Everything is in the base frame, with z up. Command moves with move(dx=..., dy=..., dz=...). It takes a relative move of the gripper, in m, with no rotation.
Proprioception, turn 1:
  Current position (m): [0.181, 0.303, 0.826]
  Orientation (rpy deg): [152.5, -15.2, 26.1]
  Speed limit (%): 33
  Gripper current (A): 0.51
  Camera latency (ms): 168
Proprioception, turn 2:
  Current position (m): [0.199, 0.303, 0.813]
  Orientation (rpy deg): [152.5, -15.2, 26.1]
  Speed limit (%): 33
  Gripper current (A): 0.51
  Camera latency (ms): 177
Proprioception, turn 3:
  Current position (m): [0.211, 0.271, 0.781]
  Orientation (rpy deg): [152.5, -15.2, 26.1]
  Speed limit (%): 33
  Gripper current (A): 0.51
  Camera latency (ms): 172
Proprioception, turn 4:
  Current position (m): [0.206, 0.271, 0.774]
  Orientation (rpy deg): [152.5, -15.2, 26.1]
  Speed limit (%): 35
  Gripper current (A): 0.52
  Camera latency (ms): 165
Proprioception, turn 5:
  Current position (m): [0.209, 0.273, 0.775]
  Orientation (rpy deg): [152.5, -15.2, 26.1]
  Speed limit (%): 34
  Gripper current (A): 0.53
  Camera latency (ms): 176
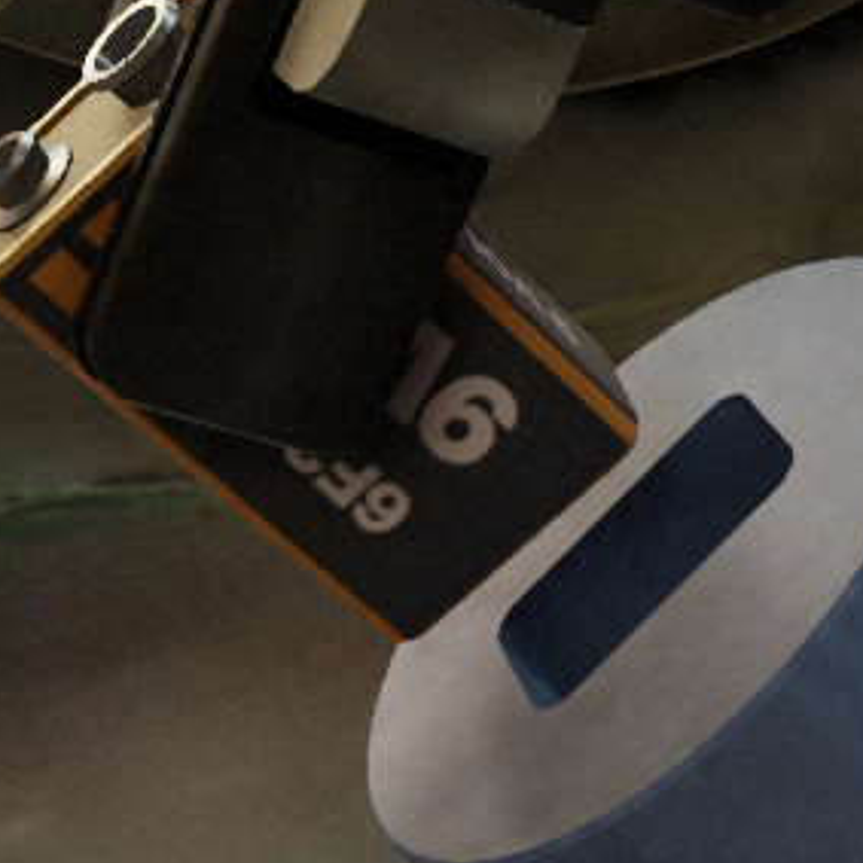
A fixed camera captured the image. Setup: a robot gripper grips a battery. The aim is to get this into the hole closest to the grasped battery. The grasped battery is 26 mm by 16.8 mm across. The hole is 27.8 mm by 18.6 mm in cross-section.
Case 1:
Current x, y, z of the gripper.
[0.209, 0.273, 0.775]

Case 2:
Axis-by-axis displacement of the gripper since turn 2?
[0.010, -0.030, -0.038]
